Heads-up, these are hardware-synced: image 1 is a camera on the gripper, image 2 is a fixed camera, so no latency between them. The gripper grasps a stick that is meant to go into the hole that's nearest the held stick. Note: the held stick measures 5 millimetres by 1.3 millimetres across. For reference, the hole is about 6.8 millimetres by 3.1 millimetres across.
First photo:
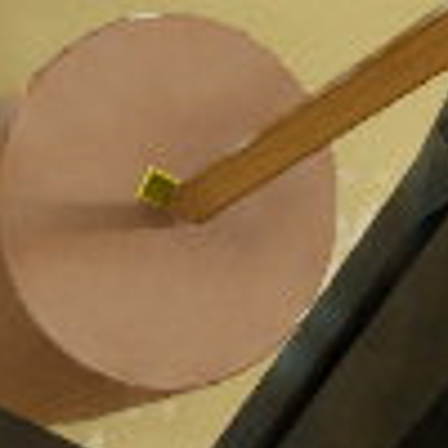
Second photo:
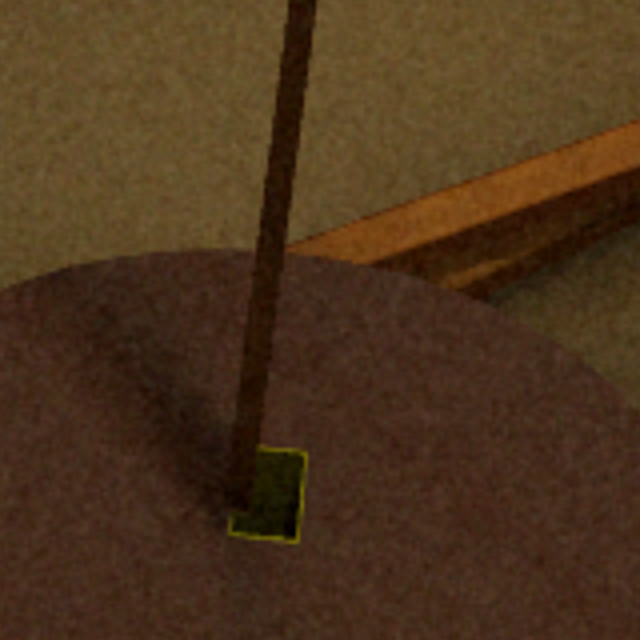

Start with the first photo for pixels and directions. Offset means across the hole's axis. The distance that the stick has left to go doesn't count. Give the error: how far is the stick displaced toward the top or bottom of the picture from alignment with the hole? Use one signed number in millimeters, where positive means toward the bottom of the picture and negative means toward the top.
+1.9 mm
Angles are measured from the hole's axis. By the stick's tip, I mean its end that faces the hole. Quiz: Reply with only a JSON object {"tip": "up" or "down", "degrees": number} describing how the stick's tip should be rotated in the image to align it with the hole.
{"tip": "up", "degrees": 2}
